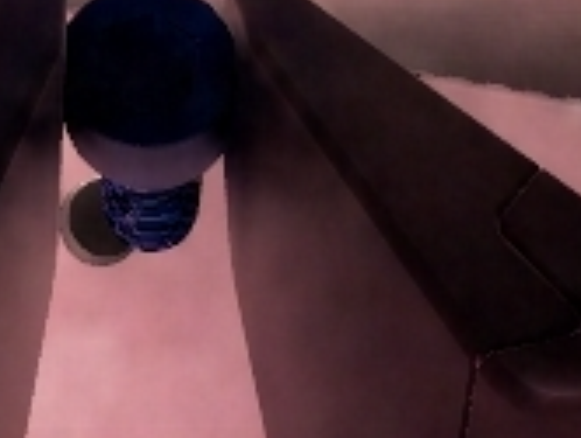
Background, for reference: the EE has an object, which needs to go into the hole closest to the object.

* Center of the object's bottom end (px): (150,205)
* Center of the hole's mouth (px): (100,221)
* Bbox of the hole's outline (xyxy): [59, 179, 141, 265]
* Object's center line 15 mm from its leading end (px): (150,133)
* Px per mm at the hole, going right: 9.1

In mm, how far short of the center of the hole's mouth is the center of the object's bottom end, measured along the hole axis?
Can't tell exactly when looking along the axis: about 21 to 38 mm. A look from the side would help.
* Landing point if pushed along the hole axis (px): (154,196)

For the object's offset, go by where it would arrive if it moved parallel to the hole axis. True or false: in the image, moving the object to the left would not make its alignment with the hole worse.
True

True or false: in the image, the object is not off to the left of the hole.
True

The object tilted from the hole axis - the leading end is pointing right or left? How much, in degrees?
1° left

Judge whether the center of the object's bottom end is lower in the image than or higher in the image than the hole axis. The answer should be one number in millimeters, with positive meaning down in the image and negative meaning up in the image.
-2.7

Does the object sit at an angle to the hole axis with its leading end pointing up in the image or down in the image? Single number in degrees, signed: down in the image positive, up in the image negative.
22

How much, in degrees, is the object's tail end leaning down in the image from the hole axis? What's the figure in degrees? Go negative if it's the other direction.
-22
